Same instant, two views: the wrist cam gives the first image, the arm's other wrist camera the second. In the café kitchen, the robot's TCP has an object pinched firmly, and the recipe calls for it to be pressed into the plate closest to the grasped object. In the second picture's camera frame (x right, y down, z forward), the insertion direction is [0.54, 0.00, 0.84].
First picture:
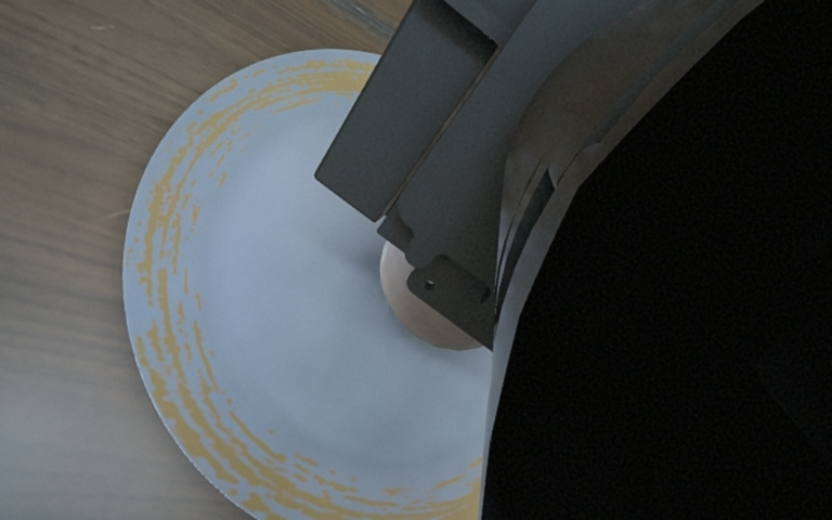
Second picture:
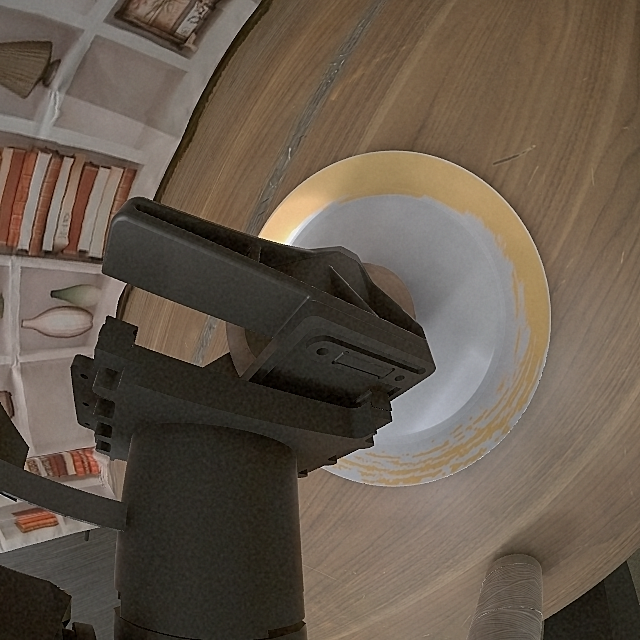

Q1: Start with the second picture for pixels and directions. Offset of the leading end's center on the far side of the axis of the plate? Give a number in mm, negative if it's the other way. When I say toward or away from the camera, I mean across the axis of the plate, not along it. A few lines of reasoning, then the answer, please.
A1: The second picture: leading end at (367, 318), plate at (363, 318)
The first picture: leading end at (447, 280), plate at (420, 266)
Let g be the gap along the axis, d the offset away from the second picture's camera, and s the offset downward in the second picture
s ≈ 0.2 mm
In the second picture it looks -2.8 mm out along the axis: 0.42 g + 0.91 d = -2.8
In the first picture it looks 9.0 mm out along the axis: 0.57 g + 0.15 d - 0.81 s = 9.0
Solving: g = 19.2 mm, d = -11.9 mm
Final answer: -11.9
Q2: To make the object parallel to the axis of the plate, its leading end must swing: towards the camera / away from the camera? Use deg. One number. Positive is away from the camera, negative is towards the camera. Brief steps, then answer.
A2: If it were straight, the object would be seen about 24° from end-on
It's seen about 35° from end-on
Its tail end leans 35 - 24 = 11° away from the camera, so its leading end points towards the camera
Final answer: 11
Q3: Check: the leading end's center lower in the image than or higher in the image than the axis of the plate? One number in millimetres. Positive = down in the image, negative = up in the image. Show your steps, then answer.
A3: Leading end at (367, 318), plate at (363, 318)
Gap along the axis ≈ 19.0 mm
Pushed straight in, it lands at (378, 318)
Its miss has a component of 0.2 px down in the image
Scale that way ≈ 1.39 px/mm
Offset = 0.2 / 1.39 = 0.1 mm
Final answer: 0.1
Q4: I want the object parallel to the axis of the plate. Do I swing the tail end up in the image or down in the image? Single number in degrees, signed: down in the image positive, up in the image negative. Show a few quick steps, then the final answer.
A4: Leading end at (367, 318)
10 mm back along its center line: (358, 319)
If it were straight, that would be at (361, 318)
The difference has a component of 1.1 px down in the image
At about 1.59 px/mm, that's 1.1 / 1.59 = 0.7 mm
Its tail end leans asin(0.7 / 10) = 4° that way, so its leading end points up in the image
Final answer: -4
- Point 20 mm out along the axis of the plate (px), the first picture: (441, 257)
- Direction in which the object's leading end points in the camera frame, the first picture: [-0.39, 0.42, 0.82]
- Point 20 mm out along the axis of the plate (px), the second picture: (351, 318)
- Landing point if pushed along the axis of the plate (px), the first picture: (426, 288)
